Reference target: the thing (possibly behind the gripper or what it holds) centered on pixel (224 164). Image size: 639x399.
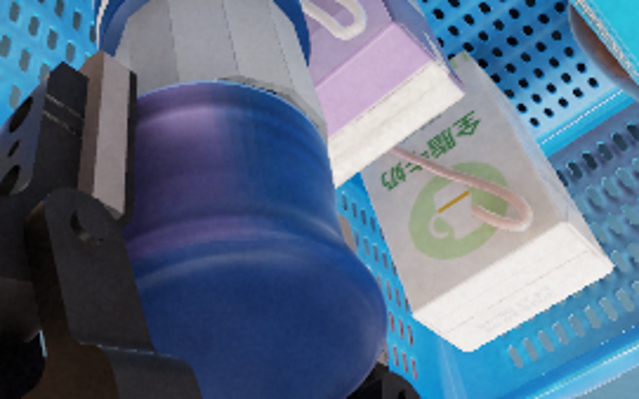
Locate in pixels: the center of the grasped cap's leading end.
(201, 189)
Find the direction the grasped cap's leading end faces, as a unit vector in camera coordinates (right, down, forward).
[-0.09, -0.68, 0.73]
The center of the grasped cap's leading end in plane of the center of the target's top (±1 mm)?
no
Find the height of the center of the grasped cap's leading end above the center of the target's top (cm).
0.97 cm
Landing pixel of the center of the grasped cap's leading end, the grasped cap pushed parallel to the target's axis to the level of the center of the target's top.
(195, 154)
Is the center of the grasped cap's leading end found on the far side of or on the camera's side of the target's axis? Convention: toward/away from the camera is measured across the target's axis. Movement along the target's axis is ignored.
camera's side
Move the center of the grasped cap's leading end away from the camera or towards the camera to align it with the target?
away
